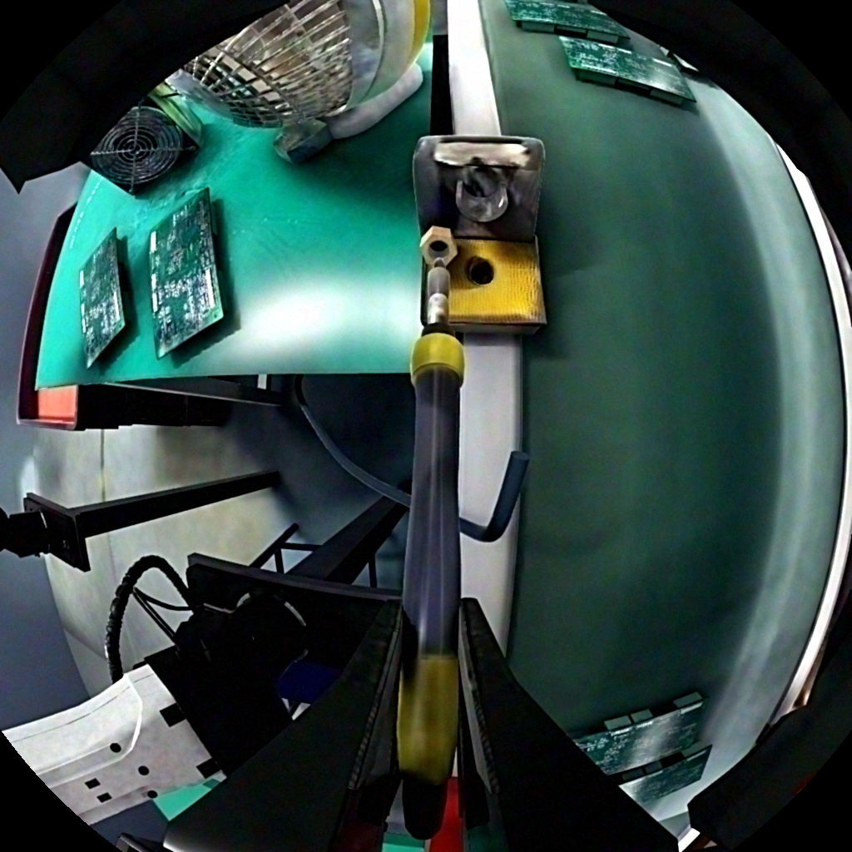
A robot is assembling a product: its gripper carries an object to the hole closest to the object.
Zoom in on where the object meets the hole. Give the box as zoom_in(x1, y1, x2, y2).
zoom_in(380, 210, 480, 310)
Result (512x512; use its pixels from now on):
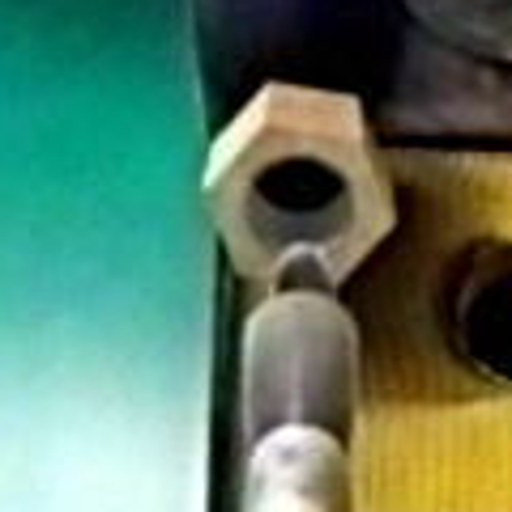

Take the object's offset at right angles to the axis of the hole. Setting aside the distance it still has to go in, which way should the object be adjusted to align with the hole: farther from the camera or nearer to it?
Farther

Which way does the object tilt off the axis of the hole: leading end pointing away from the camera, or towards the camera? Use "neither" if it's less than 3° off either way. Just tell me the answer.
Towards

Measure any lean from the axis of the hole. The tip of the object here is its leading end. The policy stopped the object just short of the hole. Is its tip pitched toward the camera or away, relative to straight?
Its tip is pitched toward the camera.
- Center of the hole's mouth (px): (299, 208)
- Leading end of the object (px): (302, 250)
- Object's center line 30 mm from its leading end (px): (300, 416)
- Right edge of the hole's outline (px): (355, 209)
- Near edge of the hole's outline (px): (300, 156)
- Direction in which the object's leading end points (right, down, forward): [0.03, -0.84, 0.54]
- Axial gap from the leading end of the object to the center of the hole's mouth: 2.65 cm
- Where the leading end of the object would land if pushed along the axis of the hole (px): (303, 187)
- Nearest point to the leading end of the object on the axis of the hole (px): (298, 274)
